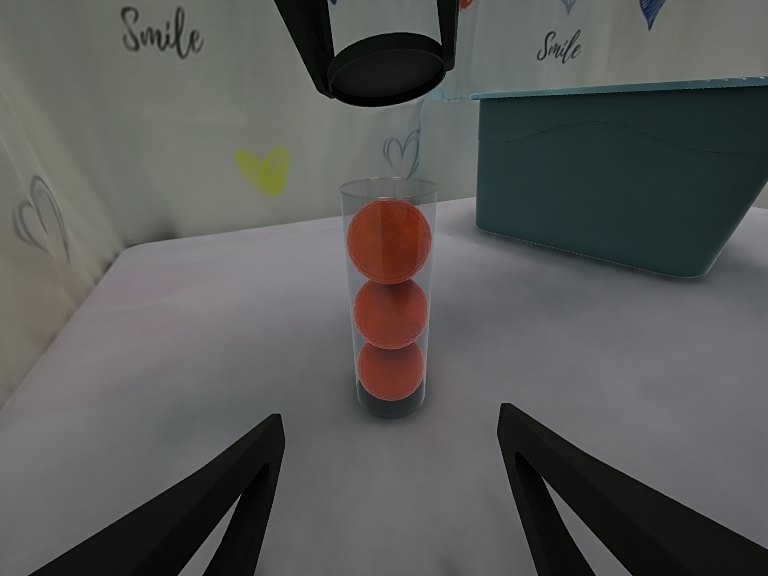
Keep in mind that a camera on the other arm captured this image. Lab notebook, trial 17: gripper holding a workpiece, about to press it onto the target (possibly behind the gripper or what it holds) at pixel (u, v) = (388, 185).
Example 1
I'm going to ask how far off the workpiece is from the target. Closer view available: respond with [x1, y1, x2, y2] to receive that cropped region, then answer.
[290, 10, 500, 220]
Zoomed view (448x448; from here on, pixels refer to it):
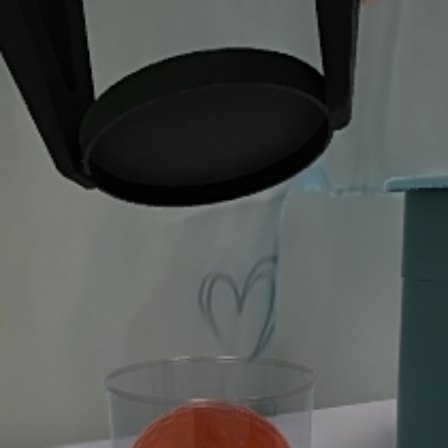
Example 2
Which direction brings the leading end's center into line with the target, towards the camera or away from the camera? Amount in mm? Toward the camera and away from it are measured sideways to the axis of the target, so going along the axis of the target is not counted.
Unclear from this view: somewhere between 3.0 mm towards and 7.0 mm away. A closer look or another angle would help.
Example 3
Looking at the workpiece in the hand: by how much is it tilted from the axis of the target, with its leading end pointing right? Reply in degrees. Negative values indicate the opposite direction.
6.3
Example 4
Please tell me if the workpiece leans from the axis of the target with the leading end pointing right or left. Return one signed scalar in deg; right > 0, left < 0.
6.3
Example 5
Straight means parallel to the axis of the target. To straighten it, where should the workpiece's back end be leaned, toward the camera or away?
It should be leaned toward the camera.
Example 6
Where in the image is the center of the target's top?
(210, 374)
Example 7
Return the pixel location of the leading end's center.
(208, 155)
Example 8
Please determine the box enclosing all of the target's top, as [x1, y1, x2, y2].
[104, 355, 317, 399]
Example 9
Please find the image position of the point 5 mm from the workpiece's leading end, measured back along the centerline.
(204, 126)
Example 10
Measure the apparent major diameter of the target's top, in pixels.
213 px
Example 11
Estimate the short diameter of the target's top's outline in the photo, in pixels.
44 px
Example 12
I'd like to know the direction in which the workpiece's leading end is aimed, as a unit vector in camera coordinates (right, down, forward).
[0.13, 0.98, 0.17]
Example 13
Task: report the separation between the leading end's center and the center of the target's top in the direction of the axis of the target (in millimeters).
40.3 mm
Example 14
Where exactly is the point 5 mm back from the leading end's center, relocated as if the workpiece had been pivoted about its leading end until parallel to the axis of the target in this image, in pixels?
(207, 123)
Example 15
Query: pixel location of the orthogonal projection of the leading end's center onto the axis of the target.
(207, 155)
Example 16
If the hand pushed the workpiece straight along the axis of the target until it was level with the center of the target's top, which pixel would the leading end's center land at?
(210, 374)
